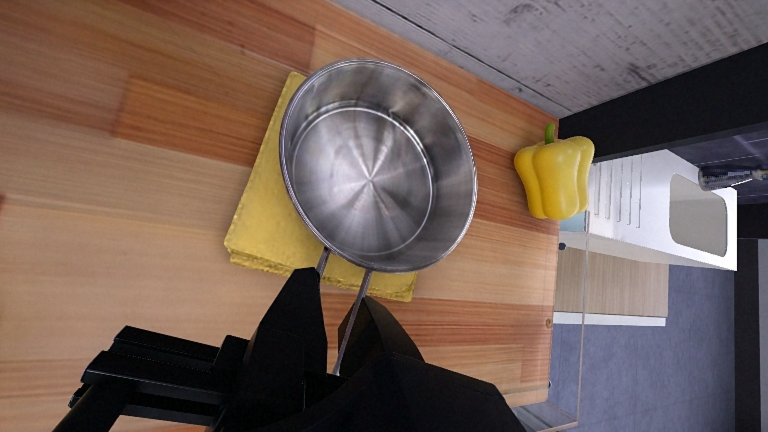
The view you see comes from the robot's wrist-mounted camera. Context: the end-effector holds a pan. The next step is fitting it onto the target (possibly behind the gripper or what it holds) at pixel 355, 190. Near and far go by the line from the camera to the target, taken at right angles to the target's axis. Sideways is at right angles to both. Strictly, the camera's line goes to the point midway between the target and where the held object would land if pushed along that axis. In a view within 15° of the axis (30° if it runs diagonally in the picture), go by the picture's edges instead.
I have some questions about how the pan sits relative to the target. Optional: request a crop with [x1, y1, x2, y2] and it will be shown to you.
[160, 0, 520, 360]
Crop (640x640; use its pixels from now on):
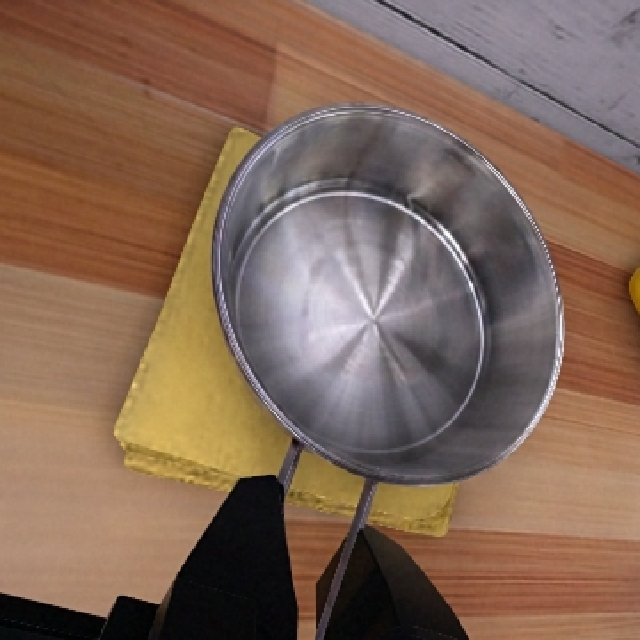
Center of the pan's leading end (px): (373, 319)
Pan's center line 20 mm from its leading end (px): (403, 299)
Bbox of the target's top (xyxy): [103, 116, 512, 529]
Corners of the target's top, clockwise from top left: (232, 116), (512, 265), (445, 529), (103, 448)
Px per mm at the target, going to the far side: 2.9
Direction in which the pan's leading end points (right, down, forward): [-0.46, 0.16, 0.88]
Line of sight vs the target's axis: 20°
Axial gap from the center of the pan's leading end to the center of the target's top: 8.8 mm
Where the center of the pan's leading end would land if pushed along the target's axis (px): (363, 323)
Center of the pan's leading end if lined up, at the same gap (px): (356, 335)
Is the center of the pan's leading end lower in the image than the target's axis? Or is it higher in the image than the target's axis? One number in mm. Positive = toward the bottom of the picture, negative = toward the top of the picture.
-2.4
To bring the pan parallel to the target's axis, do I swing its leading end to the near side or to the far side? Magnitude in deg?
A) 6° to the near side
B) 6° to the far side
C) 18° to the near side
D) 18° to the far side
B
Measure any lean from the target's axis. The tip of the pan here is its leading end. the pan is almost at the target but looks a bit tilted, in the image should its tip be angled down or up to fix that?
its tip should be angled up.
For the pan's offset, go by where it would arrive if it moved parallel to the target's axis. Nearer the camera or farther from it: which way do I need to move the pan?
Nearer the camera.
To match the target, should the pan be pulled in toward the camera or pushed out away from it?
Pulled in
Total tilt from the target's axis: 7°
